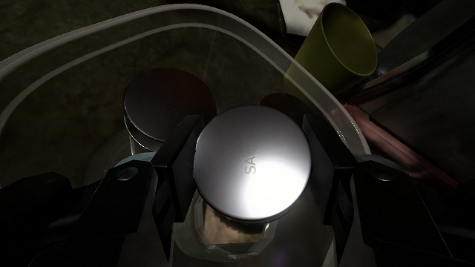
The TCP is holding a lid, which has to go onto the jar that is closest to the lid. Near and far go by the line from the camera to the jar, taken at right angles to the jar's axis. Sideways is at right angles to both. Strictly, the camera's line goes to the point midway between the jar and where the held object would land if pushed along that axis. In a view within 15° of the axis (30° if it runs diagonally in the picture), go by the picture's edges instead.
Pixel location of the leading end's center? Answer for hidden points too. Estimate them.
(252, 166)

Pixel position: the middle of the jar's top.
(240, 209)

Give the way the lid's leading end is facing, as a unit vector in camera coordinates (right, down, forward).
[0.13, 0.40, 0.91]

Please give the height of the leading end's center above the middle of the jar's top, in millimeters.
15.5 mm

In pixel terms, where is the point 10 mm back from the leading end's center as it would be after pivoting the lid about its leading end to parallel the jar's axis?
(263, 158)

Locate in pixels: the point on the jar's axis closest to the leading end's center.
(255, 203)

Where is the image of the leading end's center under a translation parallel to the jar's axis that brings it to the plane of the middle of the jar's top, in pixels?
(238, 176)

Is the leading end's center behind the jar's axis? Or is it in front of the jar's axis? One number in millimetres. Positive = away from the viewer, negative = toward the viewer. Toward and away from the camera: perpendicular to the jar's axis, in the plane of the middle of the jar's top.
+7.2

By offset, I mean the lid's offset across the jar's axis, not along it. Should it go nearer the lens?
Yes

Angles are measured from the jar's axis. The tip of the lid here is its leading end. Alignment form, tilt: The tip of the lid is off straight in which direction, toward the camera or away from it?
The tip is off straight by 26.0° away from the camera.

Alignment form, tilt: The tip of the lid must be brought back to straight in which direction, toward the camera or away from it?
The tip must be brought back 26.0° toward the camera.

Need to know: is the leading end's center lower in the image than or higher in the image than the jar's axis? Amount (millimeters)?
Higher, 13.0 mm
